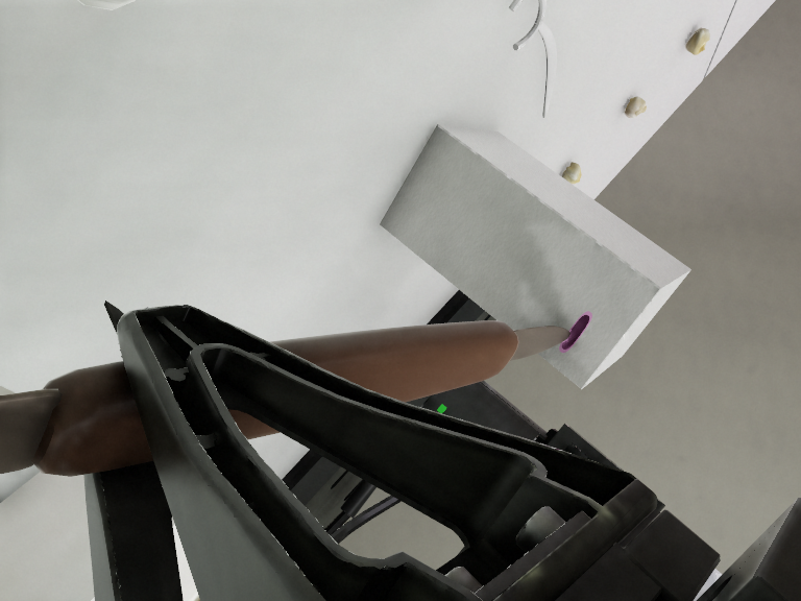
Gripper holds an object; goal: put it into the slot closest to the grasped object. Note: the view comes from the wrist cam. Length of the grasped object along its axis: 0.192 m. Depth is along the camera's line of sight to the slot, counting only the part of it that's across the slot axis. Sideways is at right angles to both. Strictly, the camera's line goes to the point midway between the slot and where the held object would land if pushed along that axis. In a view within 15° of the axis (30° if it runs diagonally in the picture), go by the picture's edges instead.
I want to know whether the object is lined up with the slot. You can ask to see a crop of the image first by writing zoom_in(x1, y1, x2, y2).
zoom_in(480, 290, 590, 400)
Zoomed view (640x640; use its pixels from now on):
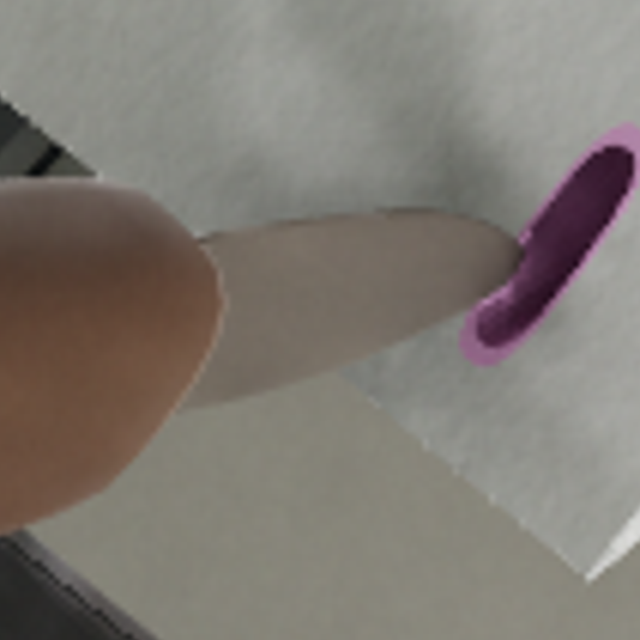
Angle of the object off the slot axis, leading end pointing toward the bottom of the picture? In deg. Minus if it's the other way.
9
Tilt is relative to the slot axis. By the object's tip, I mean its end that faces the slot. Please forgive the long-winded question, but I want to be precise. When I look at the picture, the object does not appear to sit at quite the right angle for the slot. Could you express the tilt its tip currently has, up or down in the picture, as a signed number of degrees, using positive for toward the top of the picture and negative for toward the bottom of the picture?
-9°
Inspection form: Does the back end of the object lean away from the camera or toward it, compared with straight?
The back end leans 4° away from the camera.
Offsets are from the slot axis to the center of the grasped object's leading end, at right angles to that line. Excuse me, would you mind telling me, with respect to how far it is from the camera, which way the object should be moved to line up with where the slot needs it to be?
Nearer the camera
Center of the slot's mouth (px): (554, 247)
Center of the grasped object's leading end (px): (511, 268)
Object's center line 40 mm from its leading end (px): (145, 332)
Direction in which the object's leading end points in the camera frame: [0.60, -0.04, 0.80]
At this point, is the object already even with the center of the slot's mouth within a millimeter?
Yes
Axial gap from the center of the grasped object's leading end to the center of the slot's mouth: 0.1 mm
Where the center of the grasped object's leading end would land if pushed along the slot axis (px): (512, 268)
